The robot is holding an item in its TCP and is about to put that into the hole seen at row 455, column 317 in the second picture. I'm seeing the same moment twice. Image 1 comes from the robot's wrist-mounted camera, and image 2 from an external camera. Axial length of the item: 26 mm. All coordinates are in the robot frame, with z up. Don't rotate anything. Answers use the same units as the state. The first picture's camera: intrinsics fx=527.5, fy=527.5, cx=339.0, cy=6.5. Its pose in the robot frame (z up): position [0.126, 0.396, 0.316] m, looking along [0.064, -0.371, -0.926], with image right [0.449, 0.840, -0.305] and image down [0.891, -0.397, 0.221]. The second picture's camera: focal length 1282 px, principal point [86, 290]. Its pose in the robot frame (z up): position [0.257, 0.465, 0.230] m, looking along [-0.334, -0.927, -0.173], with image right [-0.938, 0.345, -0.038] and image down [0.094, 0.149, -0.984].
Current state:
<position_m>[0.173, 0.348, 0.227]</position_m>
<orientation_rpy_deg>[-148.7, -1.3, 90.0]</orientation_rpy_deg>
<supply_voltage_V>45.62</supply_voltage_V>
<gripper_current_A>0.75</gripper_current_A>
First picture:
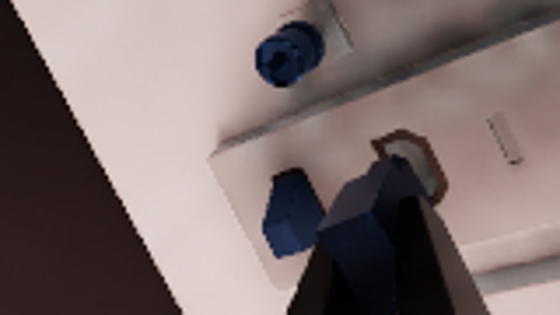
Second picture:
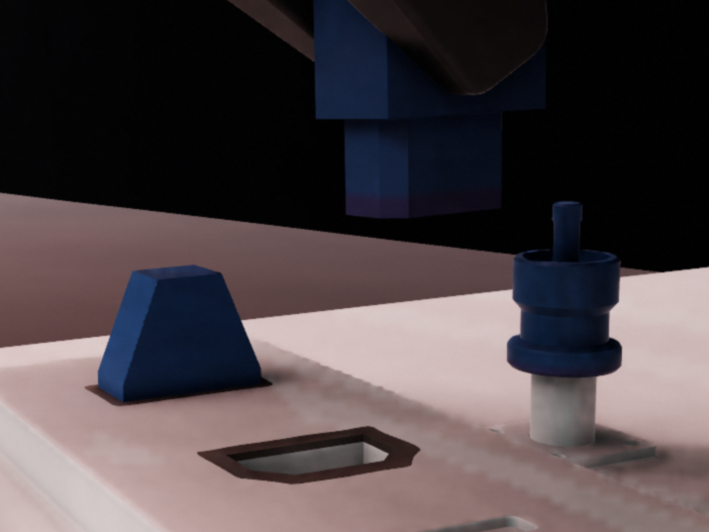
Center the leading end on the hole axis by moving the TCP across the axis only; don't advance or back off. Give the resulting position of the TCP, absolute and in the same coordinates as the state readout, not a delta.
[0.182, 0.340, 0.227]
